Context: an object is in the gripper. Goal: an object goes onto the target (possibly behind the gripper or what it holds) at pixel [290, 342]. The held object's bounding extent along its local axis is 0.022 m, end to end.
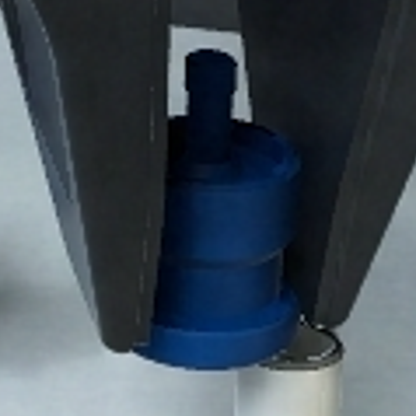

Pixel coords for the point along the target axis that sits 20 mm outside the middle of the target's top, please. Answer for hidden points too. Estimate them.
(299, 98)
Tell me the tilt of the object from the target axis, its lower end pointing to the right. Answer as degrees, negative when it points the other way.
-1
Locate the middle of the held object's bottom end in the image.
(203, 326)
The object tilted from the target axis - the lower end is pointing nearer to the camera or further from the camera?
further
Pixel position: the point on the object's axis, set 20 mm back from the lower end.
(210, 84)
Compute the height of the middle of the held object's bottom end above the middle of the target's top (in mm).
1.1 mm
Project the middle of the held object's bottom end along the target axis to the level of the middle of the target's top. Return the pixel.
(203, 339)
